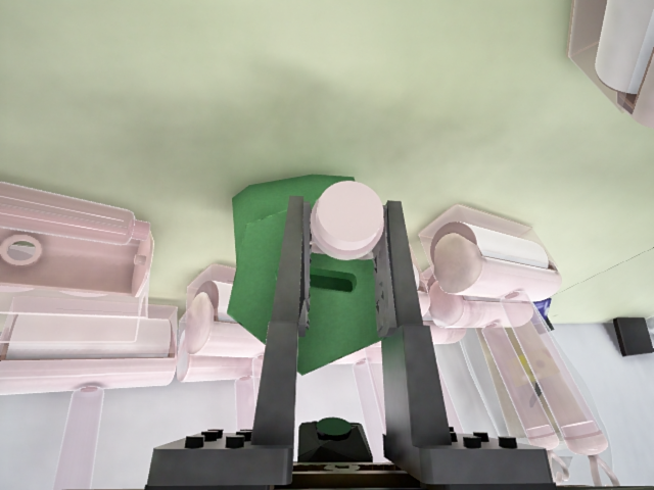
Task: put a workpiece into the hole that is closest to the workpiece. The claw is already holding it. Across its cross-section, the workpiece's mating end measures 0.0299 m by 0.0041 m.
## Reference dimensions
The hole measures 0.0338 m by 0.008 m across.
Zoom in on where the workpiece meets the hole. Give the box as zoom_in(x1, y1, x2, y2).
zoom_in(190, 110, 420, 340)
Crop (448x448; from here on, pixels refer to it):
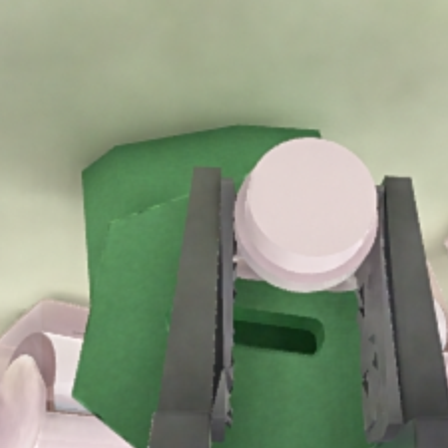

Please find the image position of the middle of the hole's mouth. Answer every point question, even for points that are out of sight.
(245, 326)

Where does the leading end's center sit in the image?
(285, 277)

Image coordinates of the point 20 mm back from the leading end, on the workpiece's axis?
(297, 242)

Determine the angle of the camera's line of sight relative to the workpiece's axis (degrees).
18

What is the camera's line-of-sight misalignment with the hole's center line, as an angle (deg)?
12

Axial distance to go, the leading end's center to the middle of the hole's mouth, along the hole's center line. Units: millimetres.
Can't tell exactly when looking along the axis: roughly 0 to 15 mm. A side view would help.

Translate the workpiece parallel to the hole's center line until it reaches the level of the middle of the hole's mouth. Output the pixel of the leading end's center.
(280, 291)

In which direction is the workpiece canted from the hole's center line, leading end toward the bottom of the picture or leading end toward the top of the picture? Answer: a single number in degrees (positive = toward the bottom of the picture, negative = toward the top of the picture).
1

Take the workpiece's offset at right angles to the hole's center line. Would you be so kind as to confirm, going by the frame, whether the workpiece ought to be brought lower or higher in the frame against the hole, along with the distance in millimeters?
Lower, 7.8 mm

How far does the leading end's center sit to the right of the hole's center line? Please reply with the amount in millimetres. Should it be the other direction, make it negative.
7.5

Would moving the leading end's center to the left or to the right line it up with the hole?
left

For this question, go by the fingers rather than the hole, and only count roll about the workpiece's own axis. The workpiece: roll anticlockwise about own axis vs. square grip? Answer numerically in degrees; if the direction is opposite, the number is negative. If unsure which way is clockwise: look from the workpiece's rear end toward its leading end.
-7
